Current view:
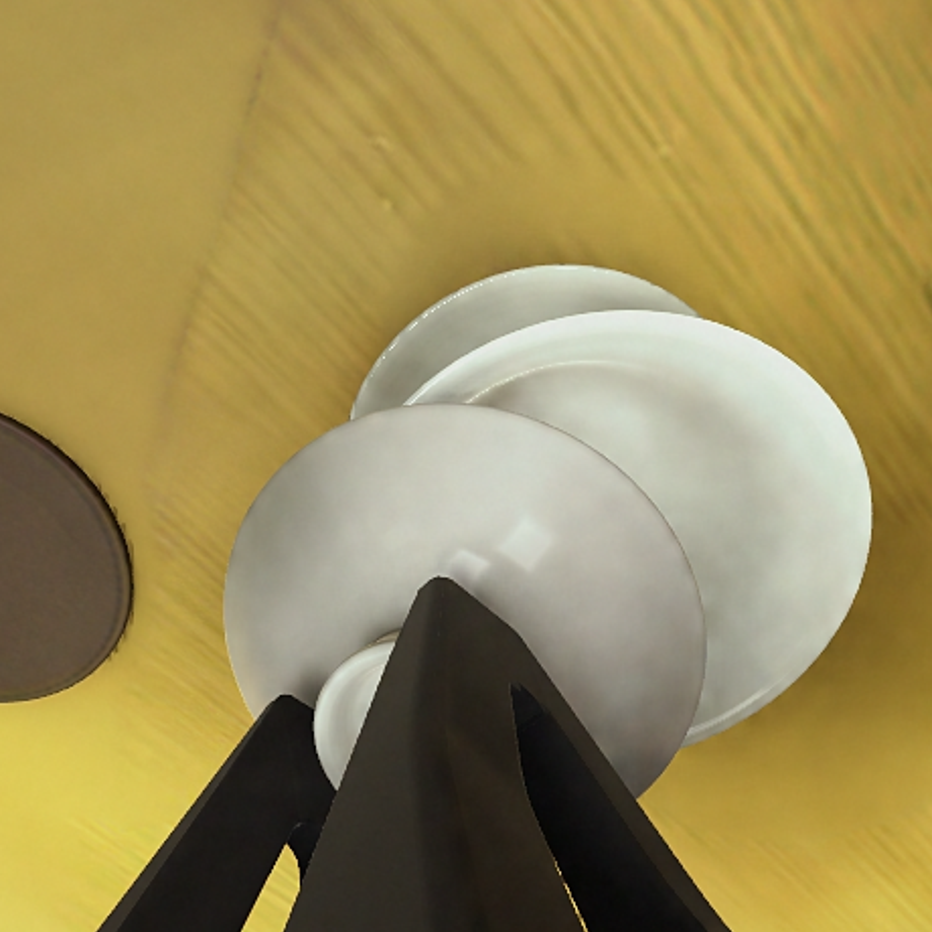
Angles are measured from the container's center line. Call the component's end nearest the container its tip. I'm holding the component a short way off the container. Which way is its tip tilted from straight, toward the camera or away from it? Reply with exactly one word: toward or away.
away
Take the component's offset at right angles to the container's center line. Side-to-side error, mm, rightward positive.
-25.7 mm
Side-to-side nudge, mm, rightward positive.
25.7 mm
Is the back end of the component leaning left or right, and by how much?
Left, 7°
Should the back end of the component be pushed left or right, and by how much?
Right, 7°
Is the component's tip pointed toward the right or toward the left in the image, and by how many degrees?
Toward the right, 7°
